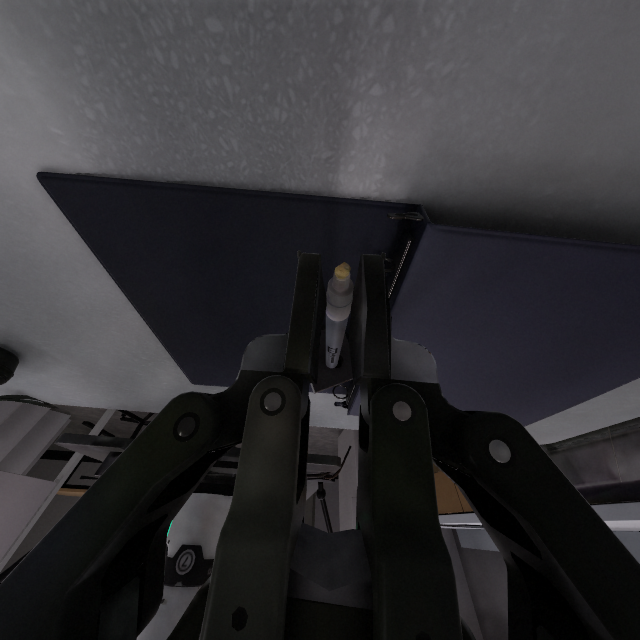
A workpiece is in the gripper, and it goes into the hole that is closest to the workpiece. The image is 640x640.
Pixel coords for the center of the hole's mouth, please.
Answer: [336, 360]

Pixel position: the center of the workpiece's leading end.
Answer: [331, 362]

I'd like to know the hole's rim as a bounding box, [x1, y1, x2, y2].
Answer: [329, 353, 343, 367]

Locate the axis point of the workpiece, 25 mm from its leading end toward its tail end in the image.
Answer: [332, 355]

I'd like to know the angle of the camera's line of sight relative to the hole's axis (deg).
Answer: 14

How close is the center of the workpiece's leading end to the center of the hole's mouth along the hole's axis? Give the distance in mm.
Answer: Hard to tell when looking along the axis: probably 0 to 15 mm. A side view would help.

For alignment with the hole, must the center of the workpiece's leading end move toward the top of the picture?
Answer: Yes

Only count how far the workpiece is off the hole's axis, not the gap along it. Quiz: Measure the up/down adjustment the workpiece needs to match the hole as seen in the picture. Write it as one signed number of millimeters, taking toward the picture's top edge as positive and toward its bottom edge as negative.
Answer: +1.8 mm

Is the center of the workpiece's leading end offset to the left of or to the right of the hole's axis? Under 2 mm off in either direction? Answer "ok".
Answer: Left

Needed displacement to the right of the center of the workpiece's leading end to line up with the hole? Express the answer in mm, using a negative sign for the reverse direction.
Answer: 4.6

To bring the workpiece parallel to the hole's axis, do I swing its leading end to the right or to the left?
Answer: Left

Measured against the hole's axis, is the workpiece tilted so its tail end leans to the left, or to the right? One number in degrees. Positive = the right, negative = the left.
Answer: -5

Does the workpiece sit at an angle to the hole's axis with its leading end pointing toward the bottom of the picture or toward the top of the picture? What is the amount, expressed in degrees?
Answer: 2° down

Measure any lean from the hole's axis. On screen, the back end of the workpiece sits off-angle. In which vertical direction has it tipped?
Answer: Up

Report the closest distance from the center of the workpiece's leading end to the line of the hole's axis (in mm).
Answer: 4.9
